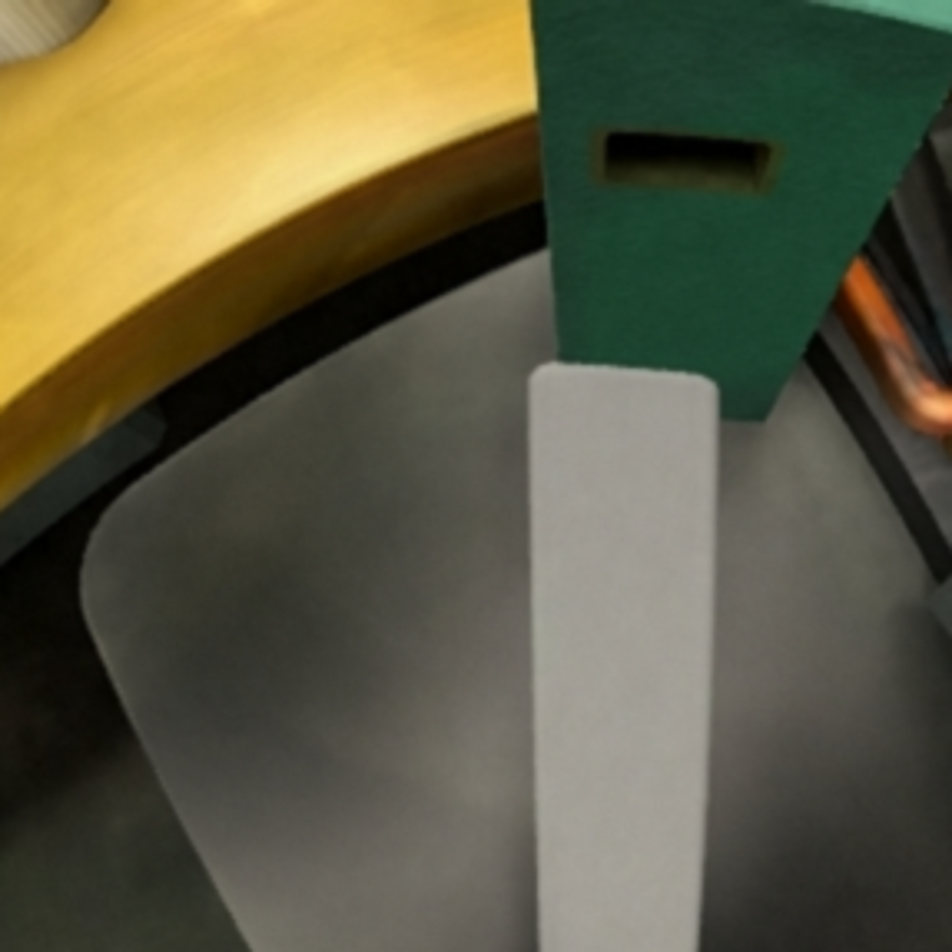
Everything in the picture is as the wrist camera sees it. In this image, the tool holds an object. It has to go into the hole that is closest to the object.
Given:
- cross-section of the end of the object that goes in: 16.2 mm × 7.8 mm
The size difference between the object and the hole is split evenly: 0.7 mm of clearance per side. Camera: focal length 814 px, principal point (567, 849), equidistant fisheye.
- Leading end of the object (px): (620, 369)
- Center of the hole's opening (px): (686, 161)
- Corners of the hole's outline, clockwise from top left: (605, 131), (773, 144), (758, 192), (604, 181)
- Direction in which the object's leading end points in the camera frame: [0.00, -0.93, -0.37]
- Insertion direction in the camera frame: [0.02, -0.99, -0.12]
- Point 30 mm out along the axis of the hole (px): (694, 385)
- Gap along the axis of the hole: 32.0 mm
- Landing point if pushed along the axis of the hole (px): (620, 119)

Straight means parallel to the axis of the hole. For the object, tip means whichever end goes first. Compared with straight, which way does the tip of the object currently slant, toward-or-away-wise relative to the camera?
Toward the camera

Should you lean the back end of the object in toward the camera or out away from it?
toward

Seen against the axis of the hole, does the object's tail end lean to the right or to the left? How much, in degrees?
Left, 0.4 degrees

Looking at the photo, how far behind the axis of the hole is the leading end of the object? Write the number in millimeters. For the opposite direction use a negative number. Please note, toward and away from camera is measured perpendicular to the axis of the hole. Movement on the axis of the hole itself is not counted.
-7.3

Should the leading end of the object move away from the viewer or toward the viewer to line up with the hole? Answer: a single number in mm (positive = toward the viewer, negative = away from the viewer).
-7.3
